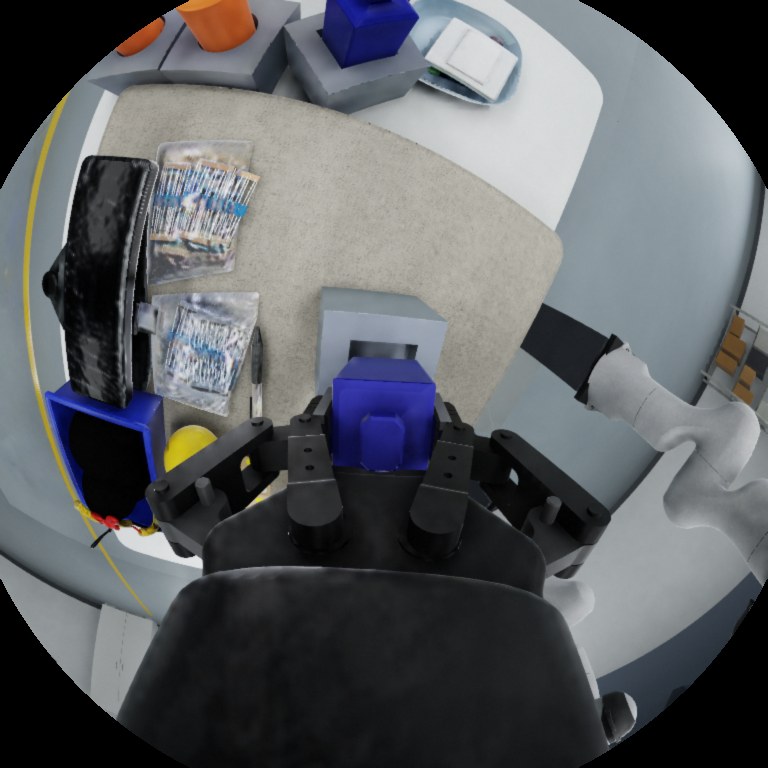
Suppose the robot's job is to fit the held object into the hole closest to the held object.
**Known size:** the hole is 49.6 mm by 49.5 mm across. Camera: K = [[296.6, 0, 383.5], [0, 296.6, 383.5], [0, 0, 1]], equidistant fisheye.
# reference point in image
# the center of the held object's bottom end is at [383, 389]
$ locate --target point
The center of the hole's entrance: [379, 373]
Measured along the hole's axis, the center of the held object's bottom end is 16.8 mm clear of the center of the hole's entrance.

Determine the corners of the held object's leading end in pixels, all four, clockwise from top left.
[352, 356], [417, 359], [412, 421], [350, 418]
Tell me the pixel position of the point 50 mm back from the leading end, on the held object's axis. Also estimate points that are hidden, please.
[382, 411]
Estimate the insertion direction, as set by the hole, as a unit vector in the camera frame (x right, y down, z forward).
[-0.22, -0.51, 0.83]
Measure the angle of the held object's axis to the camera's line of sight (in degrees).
13°
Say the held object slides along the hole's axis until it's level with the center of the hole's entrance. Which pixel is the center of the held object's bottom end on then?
[378, 378]
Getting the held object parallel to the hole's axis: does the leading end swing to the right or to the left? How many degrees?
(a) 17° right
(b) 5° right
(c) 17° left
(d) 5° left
d
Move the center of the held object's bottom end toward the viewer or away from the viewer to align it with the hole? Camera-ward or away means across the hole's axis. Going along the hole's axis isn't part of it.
Toward
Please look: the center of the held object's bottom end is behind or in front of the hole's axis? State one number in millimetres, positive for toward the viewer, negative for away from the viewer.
-3
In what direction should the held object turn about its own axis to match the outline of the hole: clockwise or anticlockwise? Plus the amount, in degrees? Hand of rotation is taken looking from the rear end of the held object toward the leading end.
Clockwise, 4°
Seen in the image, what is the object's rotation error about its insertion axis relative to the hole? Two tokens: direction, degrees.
anticlockwise 4
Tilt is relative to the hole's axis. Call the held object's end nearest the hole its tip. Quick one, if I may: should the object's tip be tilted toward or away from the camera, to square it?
Toward
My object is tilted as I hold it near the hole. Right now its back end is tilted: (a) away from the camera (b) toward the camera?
b
